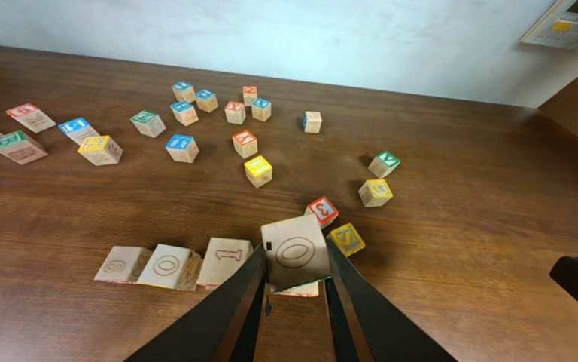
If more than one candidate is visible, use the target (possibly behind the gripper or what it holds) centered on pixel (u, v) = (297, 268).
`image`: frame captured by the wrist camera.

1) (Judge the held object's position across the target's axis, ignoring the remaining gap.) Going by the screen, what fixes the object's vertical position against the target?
Bring it lower
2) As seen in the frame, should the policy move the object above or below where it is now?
Below
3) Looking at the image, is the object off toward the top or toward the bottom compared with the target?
It's off toward the top of the image.
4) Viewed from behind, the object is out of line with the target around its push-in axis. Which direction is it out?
Counterclockwise
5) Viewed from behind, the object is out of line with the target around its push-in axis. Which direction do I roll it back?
Clockwise
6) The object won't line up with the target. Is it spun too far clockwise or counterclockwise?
It's spun 17° too far counterclockwise.
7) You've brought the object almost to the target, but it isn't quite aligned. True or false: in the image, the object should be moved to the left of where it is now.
False
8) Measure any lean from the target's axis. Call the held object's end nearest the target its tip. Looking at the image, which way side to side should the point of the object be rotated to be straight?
Left
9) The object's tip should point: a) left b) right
a
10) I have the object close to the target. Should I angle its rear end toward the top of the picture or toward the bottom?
Top
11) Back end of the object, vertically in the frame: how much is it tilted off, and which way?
2°, down
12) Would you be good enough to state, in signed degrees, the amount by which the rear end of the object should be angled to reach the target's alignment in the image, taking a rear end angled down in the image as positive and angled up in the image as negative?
-2°
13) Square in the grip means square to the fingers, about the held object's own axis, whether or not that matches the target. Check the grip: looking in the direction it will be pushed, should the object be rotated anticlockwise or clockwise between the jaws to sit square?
It should be rotated clockwise between the jaws.
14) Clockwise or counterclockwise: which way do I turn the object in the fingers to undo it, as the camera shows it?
clockwise
